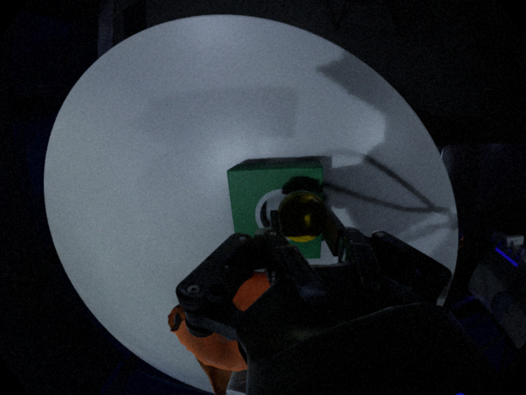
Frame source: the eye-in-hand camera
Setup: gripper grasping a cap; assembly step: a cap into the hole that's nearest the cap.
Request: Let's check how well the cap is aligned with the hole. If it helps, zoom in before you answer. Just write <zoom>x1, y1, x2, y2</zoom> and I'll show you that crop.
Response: <zoom>230, 140, 360, 270</zoom>
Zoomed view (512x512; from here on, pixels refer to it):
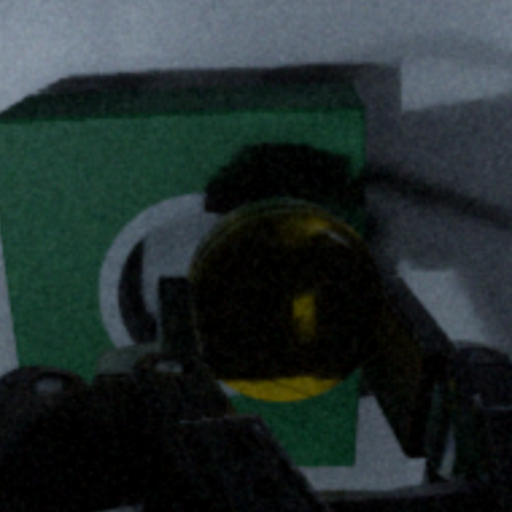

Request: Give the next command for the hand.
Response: Tilt the cap's tail end 7° left and 6° away from the camera, pivoting on its leading end. Shift the cap 15.0 mm left and 7.7 mm away from the camera. Then slide it straight in.

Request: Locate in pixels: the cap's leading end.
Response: (278, 289)

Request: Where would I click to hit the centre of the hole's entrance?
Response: (208, 300)

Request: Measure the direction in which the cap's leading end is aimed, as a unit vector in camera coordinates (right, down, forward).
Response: [0.03, -0.23, 0.97]

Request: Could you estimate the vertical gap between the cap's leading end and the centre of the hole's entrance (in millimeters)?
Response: 7.7 mm

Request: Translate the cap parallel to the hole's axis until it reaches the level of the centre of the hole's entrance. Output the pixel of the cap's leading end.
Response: (278, 275)
